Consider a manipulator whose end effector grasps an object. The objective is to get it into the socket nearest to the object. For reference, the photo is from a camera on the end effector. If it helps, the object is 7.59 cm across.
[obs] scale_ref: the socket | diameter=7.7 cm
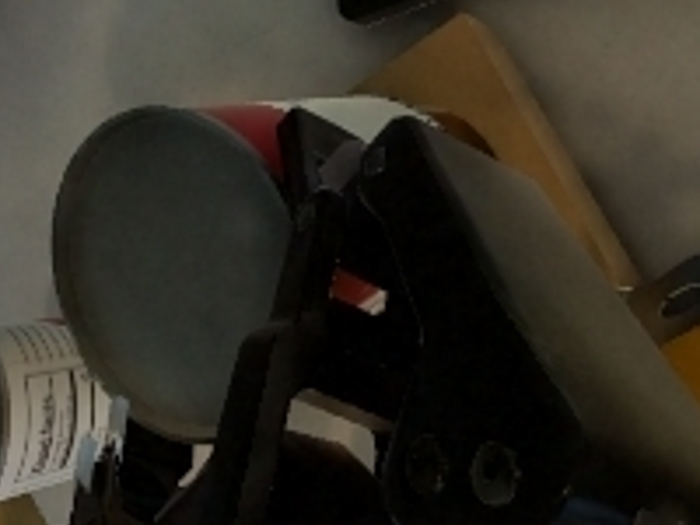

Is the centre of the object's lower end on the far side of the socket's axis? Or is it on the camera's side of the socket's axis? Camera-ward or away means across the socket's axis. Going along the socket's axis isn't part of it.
Far side

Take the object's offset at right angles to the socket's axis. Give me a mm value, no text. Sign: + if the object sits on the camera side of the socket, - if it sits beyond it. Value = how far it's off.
-8

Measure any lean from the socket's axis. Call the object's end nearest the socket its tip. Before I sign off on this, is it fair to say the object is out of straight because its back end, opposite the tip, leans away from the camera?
No

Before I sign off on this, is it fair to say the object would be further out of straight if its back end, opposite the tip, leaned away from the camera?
No

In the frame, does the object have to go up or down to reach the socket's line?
It has to go down in the frame.
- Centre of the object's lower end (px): (367, 197)
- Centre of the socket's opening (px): (405, 207)
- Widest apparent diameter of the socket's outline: 210 px
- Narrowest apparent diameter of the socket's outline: 189 px
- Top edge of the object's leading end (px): (366, 93)
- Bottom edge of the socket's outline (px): (399, 312)
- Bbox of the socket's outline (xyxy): [320, 104, 510, 313]
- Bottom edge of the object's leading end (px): (369, 300)
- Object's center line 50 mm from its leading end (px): (298, 223)
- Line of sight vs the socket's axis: 28 degrees
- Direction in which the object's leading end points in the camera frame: [0.57, -0.07, 0.82]

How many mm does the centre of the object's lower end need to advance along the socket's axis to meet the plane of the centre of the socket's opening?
Can't tell exactly at this size: probably 8 to 34 mm. A closer look would settle it.
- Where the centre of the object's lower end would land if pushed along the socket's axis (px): (387, 199)
